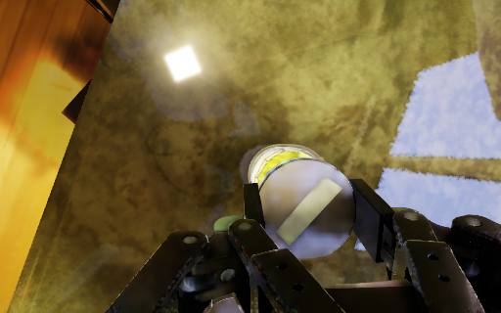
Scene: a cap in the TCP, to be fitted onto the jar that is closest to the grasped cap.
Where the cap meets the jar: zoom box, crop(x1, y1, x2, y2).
crop(200, 110, 390, 300)
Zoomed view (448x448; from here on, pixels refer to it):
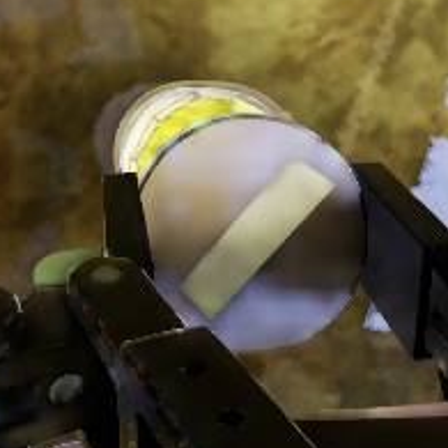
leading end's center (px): (241, 224)
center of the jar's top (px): (225, 184)
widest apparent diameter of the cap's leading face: 227 px
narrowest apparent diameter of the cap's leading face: 225 px
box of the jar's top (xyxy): [131, 89, 318, 278]
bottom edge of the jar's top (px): (225, 279)
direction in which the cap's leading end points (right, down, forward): [-0.01, 0.01, 1.00]
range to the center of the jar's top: 17.1 cm
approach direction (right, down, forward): [-0.07, -0.02, 1.00]

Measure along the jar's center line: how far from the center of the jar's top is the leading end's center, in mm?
Hard to tell when looking along the axis: probably 0 to 12 mm. A look from the side would help.
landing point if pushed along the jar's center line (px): (237, 221)
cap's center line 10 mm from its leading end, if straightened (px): (253, 233)

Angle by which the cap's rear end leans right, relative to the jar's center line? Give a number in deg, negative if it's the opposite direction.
-3

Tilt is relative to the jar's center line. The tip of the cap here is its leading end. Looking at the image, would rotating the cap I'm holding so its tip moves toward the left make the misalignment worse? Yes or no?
No

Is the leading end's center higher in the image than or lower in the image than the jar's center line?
lower

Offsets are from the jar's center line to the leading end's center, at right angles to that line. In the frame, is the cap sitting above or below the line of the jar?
Below
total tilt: 4°
